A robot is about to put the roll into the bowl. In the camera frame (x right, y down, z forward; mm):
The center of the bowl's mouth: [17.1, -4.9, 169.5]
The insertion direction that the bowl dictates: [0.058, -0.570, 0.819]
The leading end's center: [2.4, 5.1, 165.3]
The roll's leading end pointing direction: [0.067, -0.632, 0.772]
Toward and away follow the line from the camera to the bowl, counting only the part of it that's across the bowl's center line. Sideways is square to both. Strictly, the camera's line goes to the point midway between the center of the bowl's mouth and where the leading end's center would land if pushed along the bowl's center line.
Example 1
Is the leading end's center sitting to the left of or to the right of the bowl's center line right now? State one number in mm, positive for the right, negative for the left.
-14.3

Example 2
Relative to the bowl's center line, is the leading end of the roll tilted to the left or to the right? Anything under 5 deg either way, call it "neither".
neither

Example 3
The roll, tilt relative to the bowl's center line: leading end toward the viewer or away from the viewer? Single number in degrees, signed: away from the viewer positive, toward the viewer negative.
-4

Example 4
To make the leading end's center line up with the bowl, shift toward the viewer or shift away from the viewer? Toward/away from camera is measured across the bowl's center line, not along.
toward
